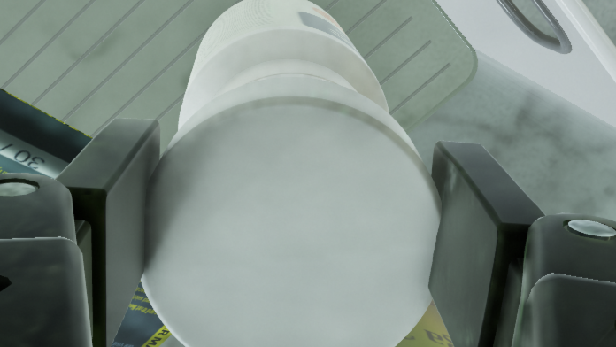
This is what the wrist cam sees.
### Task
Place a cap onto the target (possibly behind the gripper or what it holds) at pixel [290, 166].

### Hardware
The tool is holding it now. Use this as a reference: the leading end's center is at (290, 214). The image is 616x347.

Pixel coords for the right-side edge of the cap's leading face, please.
(429, 194)
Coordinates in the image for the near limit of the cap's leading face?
(268, 77)
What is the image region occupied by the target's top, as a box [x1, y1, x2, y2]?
[195, 73, 384, 251]
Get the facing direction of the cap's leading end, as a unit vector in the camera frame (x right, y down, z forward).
[0.01, -0.32, 0.95]
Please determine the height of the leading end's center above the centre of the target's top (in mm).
36.0
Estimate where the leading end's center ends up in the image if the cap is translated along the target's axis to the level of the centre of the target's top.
(280, 148)
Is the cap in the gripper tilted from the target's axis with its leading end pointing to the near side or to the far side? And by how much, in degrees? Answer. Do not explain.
2.4 degrees to the far side
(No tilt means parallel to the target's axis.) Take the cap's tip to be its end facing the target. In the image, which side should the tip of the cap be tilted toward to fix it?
Left
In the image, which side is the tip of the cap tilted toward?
Right
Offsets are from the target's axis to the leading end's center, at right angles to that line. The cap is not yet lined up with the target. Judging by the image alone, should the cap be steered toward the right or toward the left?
Toward the right
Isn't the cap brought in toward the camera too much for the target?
Yes
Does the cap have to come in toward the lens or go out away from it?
out
